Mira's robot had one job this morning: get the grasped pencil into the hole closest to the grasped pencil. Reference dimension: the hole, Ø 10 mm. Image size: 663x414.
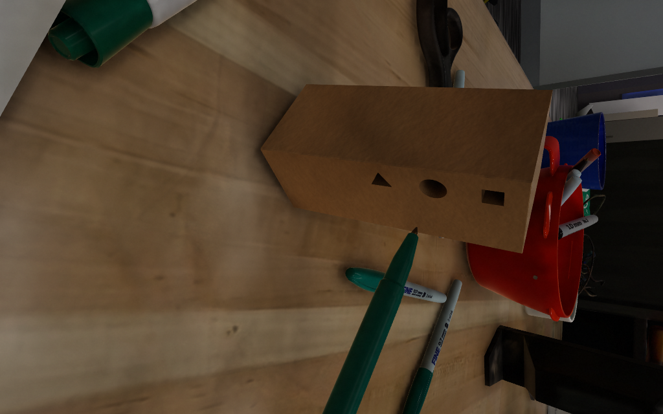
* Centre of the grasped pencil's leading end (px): [416, 227]
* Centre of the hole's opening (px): [432, 189]
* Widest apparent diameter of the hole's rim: 29 px
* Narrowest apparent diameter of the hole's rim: 17 px
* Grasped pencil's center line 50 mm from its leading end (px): [354, 376]
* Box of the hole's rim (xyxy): [418, 179, 447, 198]
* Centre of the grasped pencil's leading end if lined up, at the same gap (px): [416, 230]
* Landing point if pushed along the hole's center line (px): [433, 185]
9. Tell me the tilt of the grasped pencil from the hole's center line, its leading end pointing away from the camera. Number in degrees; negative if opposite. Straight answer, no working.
-6
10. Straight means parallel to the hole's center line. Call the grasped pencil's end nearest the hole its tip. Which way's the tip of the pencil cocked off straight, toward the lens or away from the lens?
Toward
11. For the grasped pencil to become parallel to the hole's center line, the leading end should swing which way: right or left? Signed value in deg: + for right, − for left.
-1
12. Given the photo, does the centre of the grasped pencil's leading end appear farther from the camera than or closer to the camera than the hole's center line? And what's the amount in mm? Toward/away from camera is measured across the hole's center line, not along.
Closer, 2.2 mm
